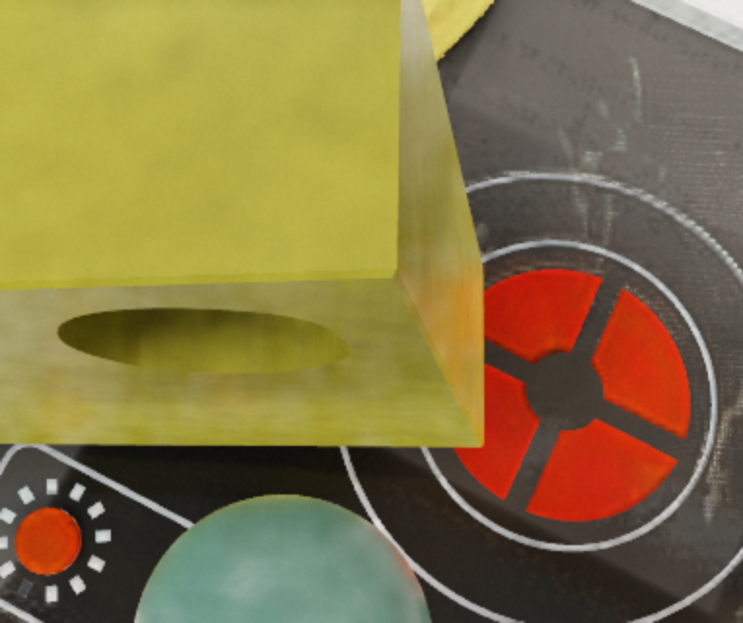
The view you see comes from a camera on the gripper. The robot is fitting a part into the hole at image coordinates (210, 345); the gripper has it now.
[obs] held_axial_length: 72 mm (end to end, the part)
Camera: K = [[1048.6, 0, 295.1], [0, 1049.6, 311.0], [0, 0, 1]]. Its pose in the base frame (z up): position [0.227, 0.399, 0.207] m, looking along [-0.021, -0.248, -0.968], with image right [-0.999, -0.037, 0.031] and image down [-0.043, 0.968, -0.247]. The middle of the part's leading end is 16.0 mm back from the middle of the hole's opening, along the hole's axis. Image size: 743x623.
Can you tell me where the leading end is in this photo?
(288, 495)
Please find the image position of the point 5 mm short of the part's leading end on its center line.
(286, 559)
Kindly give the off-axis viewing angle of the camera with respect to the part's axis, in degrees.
87
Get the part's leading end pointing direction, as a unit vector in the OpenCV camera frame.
[0.03, -0.97, 0.23]
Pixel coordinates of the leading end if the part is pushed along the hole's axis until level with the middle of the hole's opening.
(296, 300)
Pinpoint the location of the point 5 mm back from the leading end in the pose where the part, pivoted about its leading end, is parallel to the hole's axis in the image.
(286, 559)
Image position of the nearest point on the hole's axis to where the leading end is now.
(200, 506)
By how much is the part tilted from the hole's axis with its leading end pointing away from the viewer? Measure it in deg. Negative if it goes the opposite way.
-1
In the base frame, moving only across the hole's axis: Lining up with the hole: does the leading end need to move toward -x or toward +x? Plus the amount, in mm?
8.0 mm +x
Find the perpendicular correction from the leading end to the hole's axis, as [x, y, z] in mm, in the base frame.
[8.0, 0.0, -18.8]
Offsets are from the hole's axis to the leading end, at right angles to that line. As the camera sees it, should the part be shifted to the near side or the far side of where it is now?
the far side
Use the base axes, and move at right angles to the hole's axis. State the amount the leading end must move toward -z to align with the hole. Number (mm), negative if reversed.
+18.8
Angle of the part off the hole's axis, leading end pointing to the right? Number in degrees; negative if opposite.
0
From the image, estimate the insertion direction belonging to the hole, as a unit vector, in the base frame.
[0.00, -1.00, 0.00]
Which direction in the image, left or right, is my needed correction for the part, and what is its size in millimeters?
Left, 7.6 mm
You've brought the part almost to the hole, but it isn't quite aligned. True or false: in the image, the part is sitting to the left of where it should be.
False
